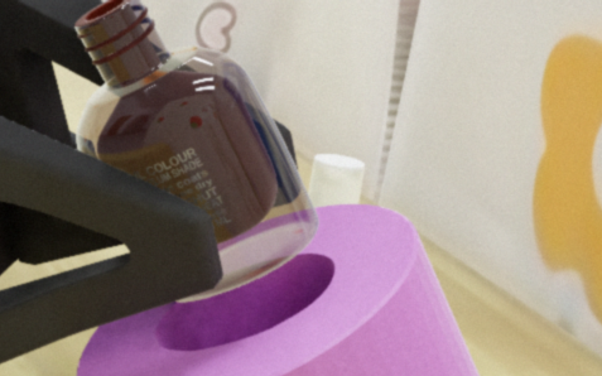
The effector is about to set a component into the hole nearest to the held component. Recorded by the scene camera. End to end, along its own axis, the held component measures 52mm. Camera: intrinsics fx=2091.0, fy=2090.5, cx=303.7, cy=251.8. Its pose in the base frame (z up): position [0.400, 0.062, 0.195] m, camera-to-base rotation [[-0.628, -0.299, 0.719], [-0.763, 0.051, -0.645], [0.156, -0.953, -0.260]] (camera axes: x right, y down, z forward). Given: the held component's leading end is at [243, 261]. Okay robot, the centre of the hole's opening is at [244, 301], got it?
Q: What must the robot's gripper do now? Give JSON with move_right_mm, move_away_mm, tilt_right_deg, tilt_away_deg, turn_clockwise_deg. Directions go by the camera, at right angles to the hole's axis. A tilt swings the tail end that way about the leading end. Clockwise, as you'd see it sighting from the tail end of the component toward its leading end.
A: {"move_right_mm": -3.0, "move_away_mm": 2.9, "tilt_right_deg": 3, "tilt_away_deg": -4, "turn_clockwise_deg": 0}

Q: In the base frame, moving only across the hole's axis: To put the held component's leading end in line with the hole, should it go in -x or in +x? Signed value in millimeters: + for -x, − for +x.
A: -3.8

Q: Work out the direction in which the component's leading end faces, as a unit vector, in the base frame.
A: [-0.30, -0.51, -0.81]

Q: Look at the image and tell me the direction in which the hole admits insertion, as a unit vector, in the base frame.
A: [-0.21, -0.50, -0.84]
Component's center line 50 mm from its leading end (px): [111, 20]
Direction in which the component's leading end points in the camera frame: [0.45, 0.83, 0.32]
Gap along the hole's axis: 8.3 mm
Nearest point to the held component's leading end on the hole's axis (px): [226, 263]
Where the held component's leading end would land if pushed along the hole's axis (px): [261, 299]
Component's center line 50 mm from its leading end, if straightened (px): [127, 17]
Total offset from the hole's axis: 4.2 mm
